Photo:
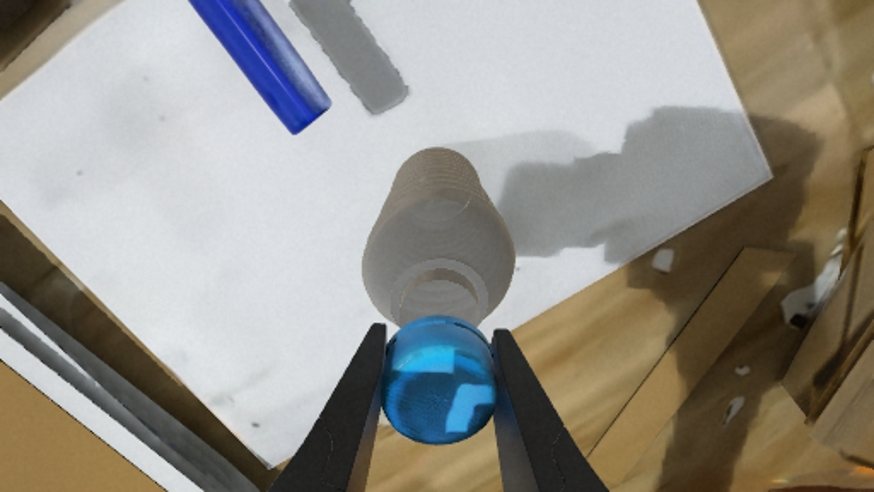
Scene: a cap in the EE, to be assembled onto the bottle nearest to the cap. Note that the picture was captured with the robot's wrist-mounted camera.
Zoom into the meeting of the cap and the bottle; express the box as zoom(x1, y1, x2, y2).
zoom(330, 230, 570, 470)
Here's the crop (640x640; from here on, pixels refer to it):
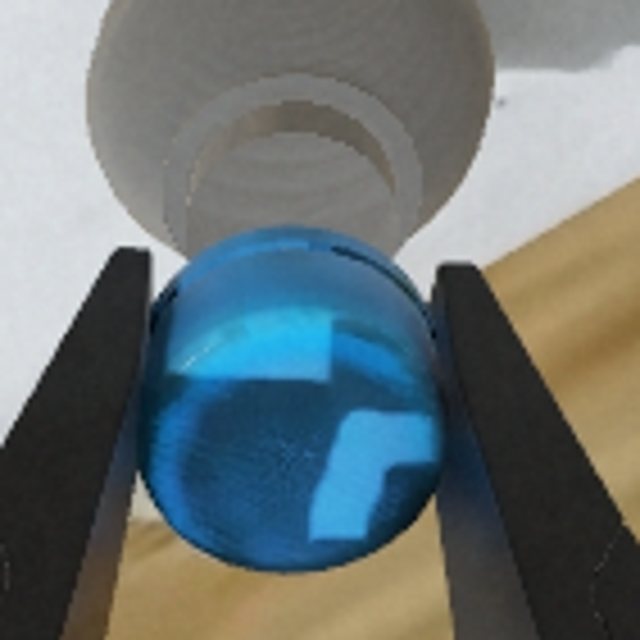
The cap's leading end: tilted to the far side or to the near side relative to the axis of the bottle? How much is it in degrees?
Near side, 1 degree
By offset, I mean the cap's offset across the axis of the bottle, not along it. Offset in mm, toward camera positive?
-2.5 mm
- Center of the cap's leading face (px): [288, 358]
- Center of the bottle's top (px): [291, 230]
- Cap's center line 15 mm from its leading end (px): [295, 445]
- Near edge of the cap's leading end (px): [276, 226]
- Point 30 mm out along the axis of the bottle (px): [305, 367]
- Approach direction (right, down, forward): [-0.04, -0.35, 0.94]
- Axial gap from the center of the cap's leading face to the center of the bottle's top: 24.2 mm
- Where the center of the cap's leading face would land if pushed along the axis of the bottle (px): [280, 249]
